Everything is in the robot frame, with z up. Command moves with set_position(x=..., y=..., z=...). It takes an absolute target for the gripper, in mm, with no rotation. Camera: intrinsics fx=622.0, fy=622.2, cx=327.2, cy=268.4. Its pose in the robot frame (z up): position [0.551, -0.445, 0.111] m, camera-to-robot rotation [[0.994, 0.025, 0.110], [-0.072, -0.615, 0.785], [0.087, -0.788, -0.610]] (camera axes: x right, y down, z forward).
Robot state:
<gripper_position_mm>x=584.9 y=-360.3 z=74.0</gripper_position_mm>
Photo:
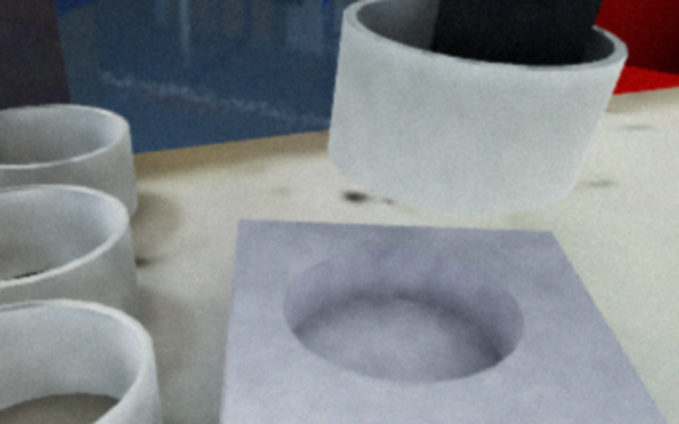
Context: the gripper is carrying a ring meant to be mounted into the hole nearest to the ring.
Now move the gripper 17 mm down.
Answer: set_position(x=584.9, y=-360.3, z=57.0)

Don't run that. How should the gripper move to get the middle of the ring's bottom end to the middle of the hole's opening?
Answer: set_position(x=580.4, y=-367.7, z=53.6)
